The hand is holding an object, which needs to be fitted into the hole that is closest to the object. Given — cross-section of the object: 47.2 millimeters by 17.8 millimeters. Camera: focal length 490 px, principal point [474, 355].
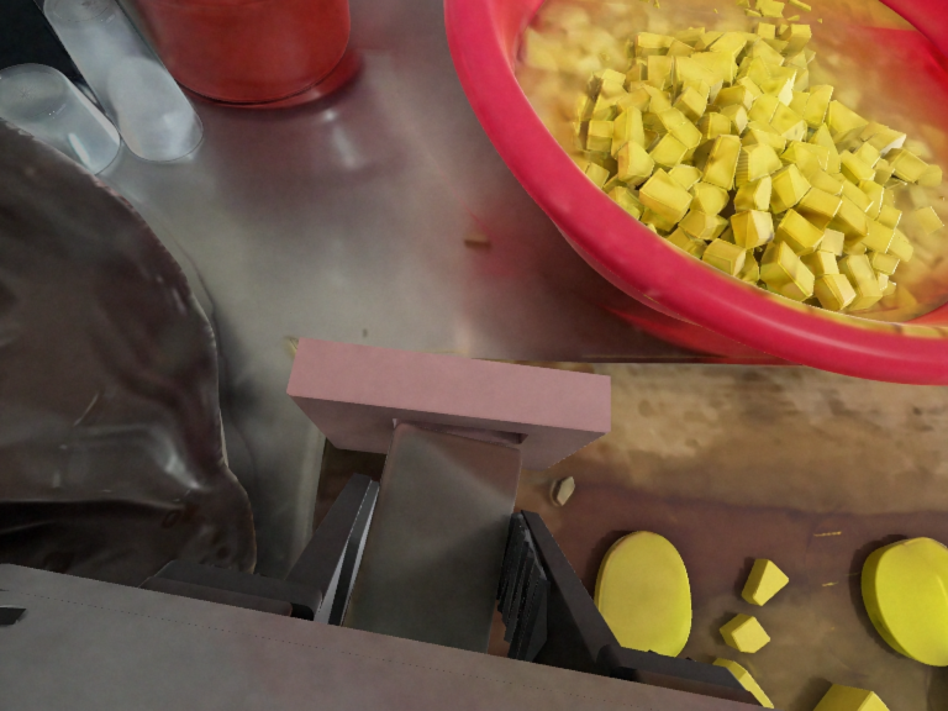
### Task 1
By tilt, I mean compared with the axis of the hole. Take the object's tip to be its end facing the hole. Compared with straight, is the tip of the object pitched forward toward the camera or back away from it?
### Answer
The tip is pitched forward toward the camera.
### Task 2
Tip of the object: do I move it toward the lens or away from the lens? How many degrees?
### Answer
Away from the lens, 3°
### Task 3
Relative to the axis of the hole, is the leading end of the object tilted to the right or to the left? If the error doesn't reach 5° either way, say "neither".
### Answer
right
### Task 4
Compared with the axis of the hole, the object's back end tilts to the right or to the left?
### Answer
left
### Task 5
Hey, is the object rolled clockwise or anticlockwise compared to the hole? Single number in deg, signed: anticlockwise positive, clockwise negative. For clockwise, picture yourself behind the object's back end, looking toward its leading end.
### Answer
-7
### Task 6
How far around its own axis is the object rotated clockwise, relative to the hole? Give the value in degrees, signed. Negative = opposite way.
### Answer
7
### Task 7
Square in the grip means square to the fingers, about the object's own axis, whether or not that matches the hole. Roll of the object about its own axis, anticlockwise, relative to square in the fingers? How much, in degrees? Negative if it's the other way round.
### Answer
-3
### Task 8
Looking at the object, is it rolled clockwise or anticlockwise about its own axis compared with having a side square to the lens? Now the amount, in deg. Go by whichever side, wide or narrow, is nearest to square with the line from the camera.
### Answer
clockwise, 9°
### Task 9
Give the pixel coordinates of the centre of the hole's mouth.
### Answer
[460, 432]
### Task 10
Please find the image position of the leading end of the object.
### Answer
[458, 437]
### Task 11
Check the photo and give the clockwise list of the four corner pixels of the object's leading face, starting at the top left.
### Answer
[398, 419], [525, 449], [511, 453], [395, 426]
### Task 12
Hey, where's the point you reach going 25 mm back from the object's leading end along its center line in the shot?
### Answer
[443, 507]
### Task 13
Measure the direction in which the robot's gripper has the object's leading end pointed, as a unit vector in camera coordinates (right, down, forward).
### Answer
[0.20, -0.93, 0.31]
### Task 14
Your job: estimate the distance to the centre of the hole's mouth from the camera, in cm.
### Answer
18.4 cm
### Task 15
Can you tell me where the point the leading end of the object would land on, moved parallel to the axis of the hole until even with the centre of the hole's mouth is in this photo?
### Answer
[459, 431]
